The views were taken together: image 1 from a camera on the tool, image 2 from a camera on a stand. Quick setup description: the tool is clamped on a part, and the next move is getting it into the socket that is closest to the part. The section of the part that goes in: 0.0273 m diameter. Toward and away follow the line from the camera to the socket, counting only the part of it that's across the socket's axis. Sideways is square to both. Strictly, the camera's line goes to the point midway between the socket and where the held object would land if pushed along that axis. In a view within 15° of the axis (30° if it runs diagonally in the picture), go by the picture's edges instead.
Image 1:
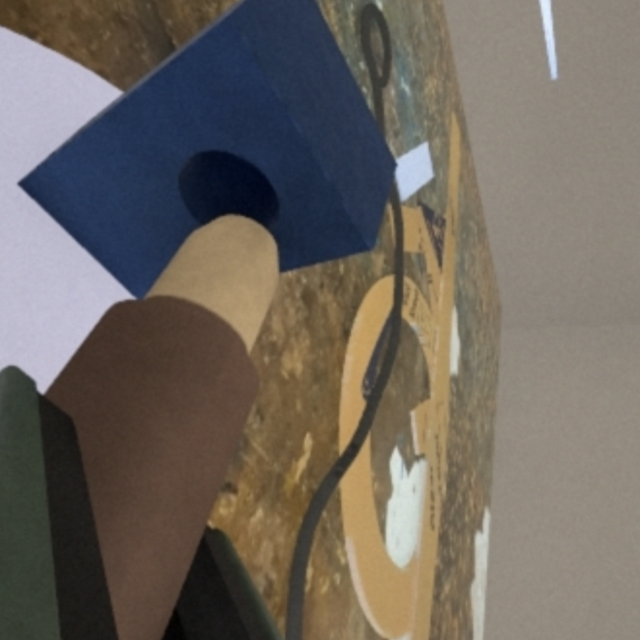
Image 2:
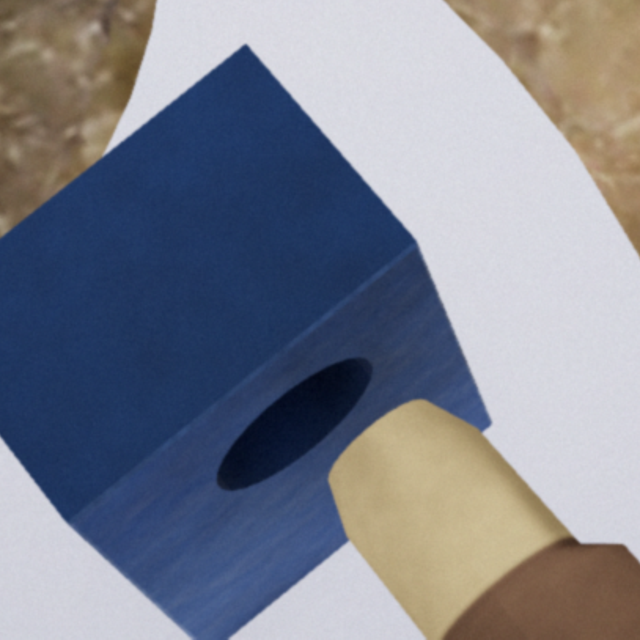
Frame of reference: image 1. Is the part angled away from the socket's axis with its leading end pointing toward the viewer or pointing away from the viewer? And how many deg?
toward, 1°
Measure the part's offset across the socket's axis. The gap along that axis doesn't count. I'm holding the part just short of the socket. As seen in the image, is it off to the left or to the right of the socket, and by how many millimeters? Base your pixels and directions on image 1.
To the right, 9.0 mm
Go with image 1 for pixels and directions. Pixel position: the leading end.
[244, 241]
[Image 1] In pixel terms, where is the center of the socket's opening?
[227, 199]
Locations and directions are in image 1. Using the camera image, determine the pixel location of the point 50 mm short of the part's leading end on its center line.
[143, 424]
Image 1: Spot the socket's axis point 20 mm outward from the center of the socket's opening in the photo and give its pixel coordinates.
[195, 250]
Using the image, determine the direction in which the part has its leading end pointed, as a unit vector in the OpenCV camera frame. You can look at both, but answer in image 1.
[0.35, -0.73, 0.59]
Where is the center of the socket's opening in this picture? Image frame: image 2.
[295, 424]
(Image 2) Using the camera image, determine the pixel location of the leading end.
[374, 436]
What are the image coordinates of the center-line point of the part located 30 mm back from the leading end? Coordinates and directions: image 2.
[508, 597]
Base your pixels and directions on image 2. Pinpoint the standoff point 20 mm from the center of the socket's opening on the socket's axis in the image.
[380, 528]
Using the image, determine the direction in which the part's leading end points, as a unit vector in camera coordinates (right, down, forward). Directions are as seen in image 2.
[-0.61, -0.71, 0.35]
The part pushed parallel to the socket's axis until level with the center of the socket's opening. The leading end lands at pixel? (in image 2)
[329, 382]
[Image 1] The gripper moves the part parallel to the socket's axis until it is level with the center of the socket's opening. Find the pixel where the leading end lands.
[259, 215]
